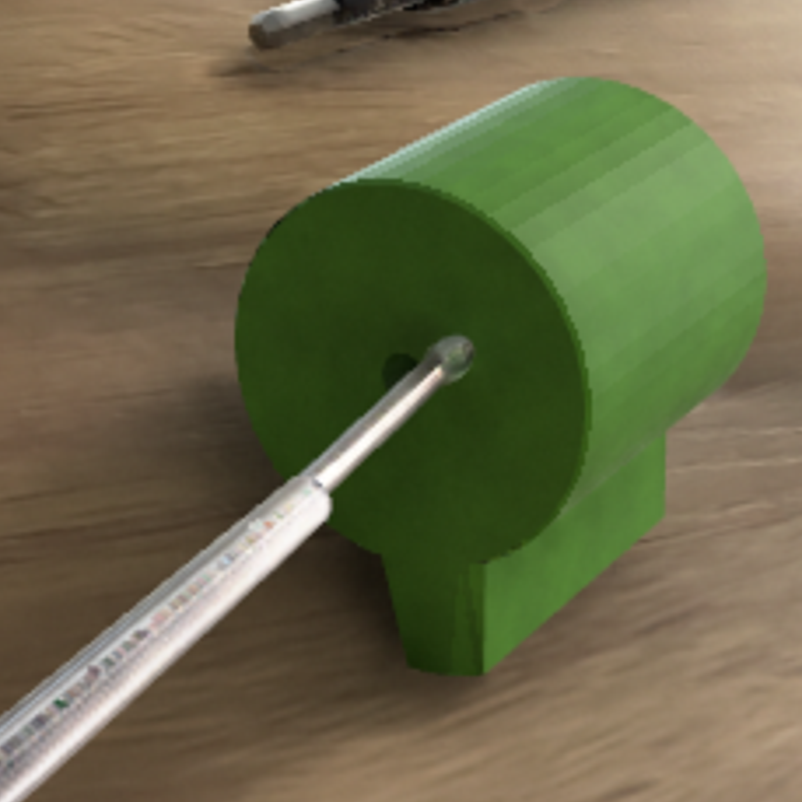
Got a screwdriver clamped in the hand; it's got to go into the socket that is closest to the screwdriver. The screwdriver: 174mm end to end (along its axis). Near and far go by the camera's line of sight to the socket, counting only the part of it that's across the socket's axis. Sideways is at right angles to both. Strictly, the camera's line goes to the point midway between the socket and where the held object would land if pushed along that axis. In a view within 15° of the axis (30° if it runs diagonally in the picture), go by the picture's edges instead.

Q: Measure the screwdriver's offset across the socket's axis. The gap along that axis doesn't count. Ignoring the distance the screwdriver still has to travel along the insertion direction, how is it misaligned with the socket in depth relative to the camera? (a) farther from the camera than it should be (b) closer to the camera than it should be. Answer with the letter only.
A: b
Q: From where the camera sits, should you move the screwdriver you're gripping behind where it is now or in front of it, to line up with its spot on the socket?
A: Behind
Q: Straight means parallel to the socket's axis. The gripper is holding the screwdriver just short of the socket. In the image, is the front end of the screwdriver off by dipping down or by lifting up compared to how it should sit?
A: up
